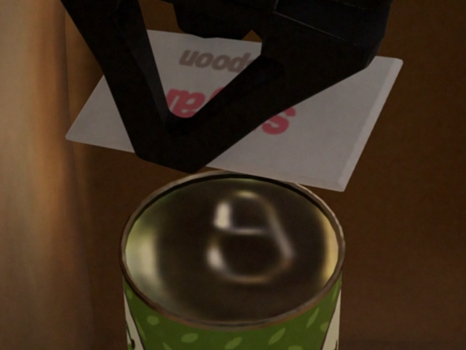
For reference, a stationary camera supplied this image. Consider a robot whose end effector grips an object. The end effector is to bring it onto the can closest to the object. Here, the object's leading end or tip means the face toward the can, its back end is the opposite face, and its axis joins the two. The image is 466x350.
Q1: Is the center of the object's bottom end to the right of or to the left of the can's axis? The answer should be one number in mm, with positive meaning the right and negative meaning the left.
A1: 0.5

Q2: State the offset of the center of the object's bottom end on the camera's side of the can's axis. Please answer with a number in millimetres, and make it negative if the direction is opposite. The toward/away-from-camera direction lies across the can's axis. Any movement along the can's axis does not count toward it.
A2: -0.1

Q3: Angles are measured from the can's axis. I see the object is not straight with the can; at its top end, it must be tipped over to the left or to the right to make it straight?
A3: It must be tipped to the right.

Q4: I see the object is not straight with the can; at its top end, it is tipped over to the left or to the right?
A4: It is tipped to the left.

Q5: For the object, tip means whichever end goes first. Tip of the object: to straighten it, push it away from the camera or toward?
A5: Toward

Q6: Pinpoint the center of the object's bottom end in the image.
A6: (232, 109)

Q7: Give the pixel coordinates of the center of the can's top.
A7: (232, 243)

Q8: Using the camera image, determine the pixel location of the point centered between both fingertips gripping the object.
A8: (187, 96)

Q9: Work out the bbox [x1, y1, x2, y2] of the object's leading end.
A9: [58, 35, 411, 193]

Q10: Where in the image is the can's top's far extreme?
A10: (231, 167)

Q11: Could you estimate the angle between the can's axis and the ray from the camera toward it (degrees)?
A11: 46

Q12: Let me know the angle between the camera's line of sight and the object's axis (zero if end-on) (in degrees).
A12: 50

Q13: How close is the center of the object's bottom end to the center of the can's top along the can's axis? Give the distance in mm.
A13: 43.8 mm

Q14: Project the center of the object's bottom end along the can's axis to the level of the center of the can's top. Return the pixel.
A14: (234, 243)

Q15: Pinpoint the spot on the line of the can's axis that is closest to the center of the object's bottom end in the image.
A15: (230, 109)
